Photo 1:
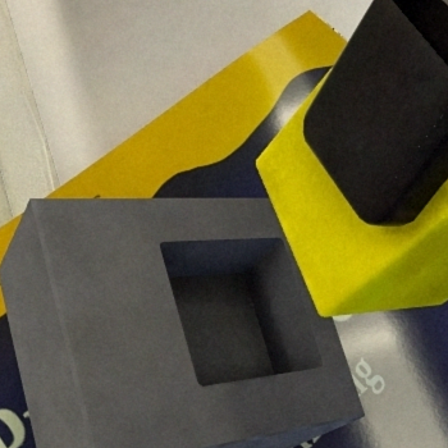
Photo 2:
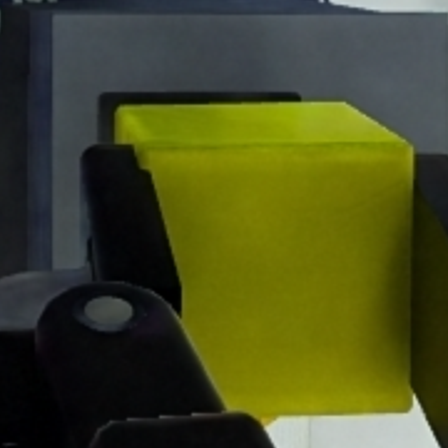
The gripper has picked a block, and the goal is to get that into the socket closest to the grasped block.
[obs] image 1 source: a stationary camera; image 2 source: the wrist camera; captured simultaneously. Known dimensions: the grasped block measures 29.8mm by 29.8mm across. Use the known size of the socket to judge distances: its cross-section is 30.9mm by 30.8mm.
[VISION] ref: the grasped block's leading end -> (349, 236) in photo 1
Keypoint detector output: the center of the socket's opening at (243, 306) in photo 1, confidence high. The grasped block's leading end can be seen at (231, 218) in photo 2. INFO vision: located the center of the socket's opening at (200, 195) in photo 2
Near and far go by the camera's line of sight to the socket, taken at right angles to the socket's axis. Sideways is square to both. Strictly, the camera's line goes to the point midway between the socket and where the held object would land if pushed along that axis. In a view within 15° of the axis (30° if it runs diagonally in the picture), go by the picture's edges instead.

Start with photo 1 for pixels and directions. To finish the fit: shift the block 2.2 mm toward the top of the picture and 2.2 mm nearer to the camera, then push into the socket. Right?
No. Swing the block's rear end 3 degrees toward the bottom of the picture and 6 degrees nearer to the camera, pivoting on its leading end. Then make that move, and guide it straight in.
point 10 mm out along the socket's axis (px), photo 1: (268, 286)
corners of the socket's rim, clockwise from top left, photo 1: (158, 241), (282, 237), (324, 367), (199, 387)
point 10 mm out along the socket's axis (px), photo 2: (215, 204)
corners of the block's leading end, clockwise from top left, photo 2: (114, 104), (347, 100), (347, 331), (115, 337)
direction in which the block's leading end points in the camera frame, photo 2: [-0.05, -0.04, 1.00]
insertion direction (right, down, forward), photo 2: [-0.12, 0.05, 0.99]
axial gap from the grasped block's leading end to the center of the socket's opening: 31.9 mm
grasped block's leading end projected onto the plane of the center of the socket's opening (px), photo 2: (181, 189)
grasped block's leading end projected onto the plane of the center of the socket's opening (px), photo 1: (256, 309)
